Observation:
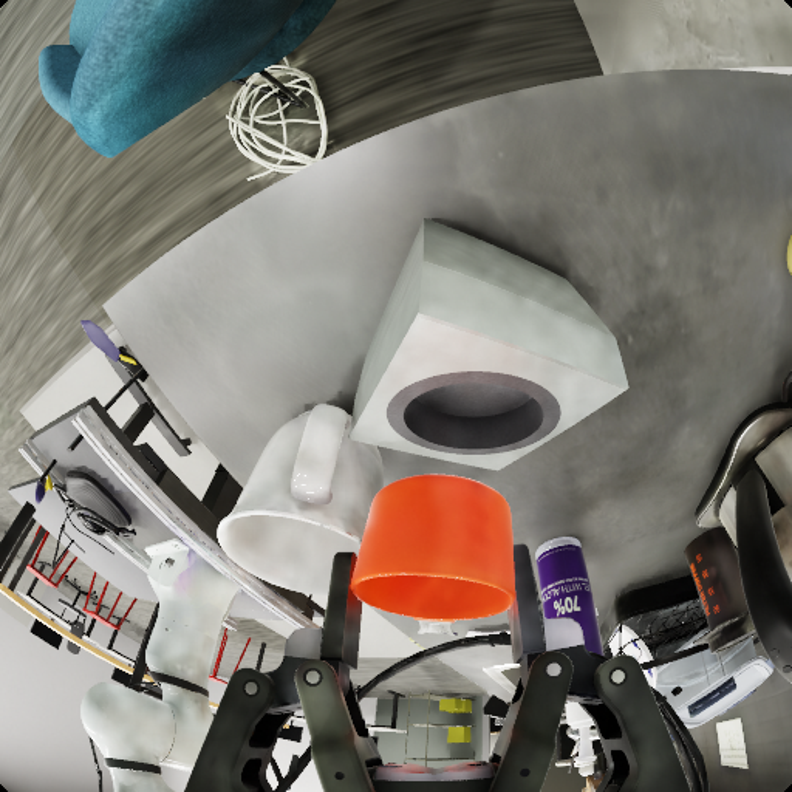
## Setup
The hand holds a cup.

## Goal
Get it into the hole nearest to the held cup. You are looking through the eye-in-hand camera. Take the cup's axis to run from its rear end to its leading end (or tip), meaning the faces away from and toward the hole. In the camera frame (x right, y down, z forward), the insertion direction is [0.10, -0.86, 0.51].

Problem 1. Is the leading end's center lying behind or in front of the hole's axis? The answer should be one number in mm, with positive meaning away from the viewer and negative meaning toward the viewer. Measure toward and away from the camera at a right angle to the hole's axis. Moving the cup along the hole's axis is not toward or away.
+2
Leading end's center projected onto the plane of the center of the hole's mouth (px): [445, 423]
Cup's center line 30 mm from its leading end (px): [433, 587]
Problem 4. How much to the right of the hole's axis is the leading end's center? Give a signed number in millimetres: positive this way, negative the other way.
-11
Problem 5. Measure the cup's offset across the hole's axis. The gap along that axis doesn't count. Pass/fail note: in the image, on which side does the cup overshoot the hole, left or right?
Left
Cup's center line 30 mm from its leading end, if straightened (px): [435, 591]
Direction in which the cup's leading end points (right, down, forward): [0.14, -0.69, 0.71]
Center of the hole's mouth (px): [473, 421]
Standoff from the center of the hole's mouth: 36 mm
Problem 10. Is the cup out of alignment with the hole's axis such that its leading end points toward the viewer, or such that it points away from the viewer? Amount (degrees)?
Away, 15.5°
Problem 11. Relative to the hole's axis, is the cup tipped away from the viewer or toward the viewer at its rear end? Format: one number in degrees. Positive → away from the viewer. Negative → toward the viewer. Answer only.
-15.5
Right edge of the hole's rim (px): [542, 422]
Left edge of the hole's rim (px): [403, 420]
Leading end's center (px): [441, 509]
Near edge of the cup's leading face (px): [440, 471]
